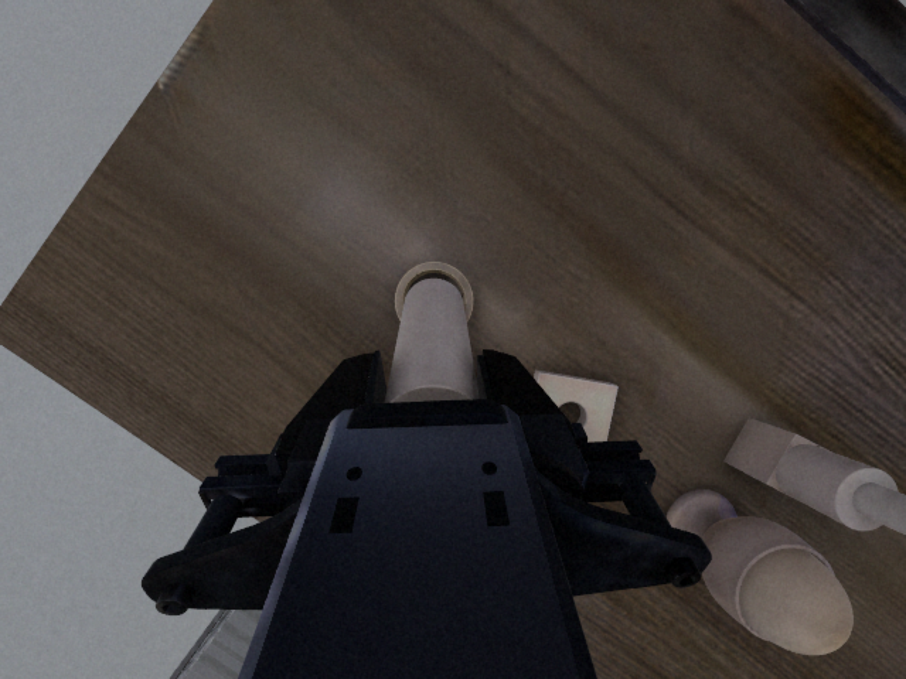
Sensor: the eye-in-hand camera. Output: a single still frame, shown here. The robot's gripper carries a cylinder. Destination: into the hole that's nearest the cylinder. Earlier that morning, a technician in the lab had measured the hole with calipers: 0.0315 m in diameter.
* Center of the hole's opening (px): (434, 301)
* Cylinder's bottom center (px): (433, 306)
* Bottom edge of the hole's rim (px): (434, 333)
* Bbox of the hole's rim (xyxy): [402, 269, 465, 332]
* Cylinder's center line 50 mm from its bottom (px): (433, 356)
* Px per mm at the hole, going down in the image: 1.9
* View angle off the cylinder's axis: 22.3 degrees
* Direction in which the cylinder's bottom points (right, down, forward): [-0.04, -0.46, 0.89]
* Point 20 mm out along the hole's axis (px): (433, 300)
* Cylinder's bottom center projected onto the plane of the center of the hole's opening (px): (434, 306)

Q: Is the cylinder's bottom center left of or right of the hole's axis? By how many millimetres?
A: 0.0 mm

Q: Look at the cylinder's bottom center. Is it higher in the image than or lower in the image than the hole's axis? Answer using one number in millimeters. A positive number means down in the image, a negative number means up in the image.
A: 2.6

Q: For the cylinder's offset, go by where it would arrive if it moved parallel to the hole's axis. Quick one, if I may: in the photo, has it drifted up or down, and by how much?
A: Down, 2.6 mm

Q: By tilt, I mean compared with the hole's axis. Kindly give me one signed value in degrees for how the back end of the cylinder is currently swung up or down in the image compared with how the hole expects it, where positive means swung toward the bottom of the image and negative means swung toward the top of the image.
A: +22.8°
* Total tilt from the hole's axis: 22.8 degrees
